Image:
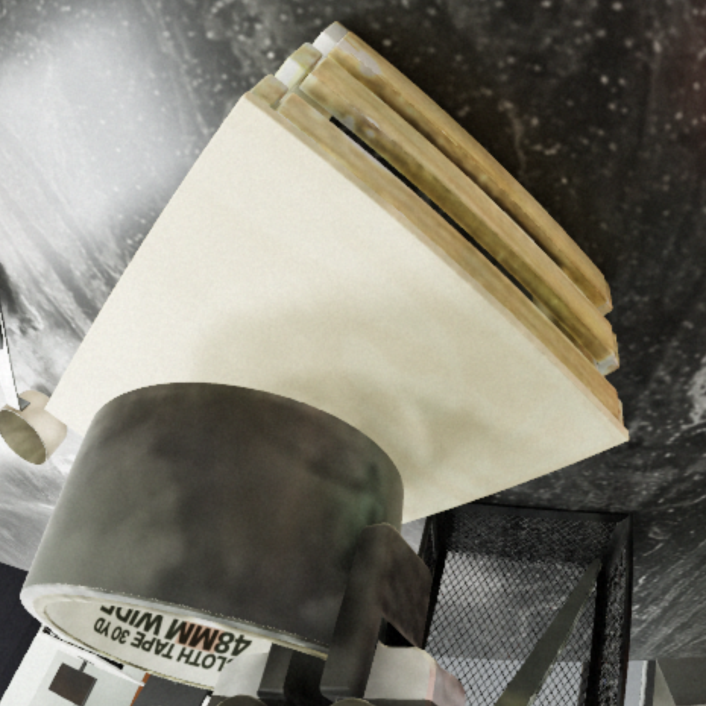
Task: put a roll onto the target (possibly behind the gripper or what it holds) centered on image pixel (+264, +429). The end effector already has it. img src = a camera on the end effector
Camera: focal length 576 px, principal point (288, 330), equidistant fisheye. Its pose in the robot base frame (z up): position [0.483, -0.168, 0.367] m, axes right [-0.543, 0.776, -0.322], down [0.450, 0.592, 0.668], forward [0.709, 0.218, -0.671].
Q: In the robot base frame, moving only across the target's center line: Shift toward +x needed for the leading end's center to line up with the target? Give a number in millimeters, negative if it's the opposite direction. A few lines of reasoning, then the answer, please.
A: Move to the right ≈ -0.4 mm, along [-0.34, 0.94, 0.00]
Move away from the viewer ≈ -4.8 mm, along [0.94, 0.34, 0.00]
x: -0.4 × -0.34 + -4.8 × 0.94 = -4.4 mm
Answer: -4.4
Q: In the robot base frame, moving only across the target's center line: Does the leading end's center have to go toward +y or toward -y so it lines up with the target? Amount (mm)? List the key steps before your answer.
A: Move to the right ≈ -0.4 mm, along [-0.34, 0.94, 0.00]
Move away from the viewer ≈ -4.8 mm, along [0.94, 0.34, 0.00]
y: -0.4 × 0.94 + -4.8 × 0.34 = -2.0 mm
Answer: -y, 2.0 mm
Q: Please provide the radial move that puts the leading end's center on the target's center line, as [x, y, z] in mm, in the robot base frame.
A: [-4.3, -2.0, 0.0]
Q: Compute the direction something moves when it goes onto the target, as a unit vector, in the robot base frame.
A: [0.00, 0.00, -1.00]
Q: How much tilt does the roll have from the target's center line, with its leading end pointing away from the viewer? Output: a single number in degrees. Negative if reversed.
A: 3
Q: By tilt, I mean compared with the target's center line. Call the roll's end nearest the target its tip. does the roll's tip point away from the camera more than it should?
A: yes
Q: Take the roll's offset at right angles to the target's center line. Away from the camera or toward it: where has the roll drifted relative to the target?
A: Away from it
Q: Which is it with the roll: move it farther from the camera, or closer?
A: Move it closer to the camera, 4.8 mm.
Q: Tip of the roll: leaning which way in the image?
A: Left
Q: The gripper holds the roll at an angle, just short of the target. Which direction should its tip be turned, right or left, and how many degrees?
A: Right, 9 degrees
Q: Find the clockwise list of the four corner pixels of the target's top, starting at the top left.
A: (243, 88), (631, 440), (274, 561), (42, 409)
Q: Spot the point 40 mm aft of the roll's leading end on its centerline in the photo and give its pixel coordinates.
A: (206, 625)
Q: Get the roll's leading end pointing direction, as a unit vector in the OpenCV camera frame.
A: [0.16, -0.69, 0.70]
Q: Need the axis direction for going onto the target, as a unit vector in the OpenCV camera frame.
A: [0.32, -0.67, 0.67]
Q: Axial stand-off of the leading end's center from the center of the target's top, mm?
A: 16.7 mm
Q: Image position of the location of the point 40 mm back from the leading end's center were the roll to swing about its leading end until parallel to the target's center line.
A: (180, 617)
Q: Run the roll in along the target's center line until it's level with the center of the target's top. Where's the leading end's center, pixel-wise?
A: (262, 438)
